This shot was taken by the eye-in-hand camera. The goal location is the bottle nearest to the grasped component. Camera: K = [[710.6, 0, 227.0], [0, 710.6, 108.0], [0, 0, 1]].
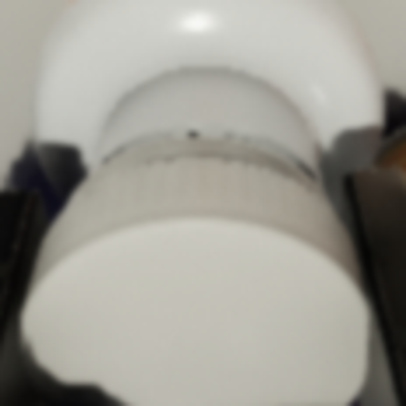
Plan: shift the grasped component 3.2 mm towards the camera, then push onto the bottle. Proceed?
Yes. It's already straight, so go ahead.
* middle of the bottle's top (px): (203, 227)
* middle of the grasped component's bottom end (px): (199, 252)
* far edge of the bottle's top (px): (199, 316)
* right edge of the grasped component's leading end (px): (337, 255)
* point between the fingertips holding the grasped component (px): (198, 229)
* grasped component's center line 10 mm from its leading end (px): (198, 311)
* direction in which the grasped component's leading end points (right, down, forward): [-0.02, -0.52, 0.85]
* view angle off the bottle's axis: 40 deg
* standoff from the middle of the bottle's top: 1.3 mm
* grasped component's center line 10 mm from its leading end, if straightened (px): (196, 310)
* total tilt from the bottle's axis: 2 deg
